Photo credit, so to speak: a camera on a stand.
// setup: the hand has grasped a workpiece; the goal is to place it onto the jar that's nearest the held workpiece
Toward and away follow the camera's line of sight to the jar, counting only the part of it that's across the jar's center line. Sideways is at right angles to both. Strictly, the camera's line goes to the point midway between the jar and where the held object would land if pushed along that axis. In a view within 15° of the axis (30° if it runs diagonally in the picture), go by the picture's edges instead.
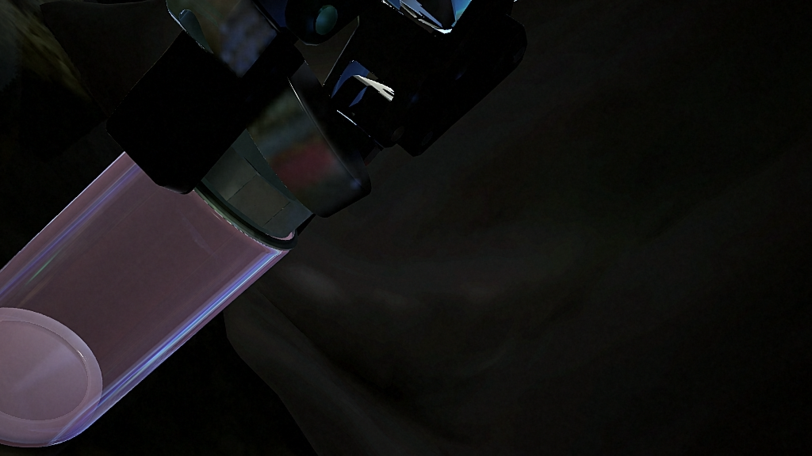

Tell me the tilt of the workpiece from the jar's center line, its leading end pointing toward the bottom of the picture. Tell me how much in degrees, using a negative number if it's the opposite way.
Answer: -11
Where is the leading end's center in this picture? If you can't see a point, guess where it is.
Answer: (282, 139)
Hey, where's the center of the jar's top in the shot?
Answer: (265, 153)
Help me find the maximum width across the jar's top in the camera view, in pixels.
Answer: 161
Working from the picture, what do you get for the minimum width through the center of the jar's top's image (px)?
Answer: 34
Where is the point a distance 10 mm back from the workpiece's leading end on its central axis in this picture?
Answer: (317, 118)
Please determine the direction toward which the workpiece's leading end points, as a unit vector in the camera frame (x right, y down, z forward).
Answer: [-0.87, 0.48, 0.12]
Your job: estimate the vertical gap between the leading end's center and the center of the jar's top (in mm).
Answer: 5
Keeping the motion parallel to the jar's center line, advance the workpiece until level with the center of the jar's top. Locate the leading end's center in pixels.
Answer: (265, 154)
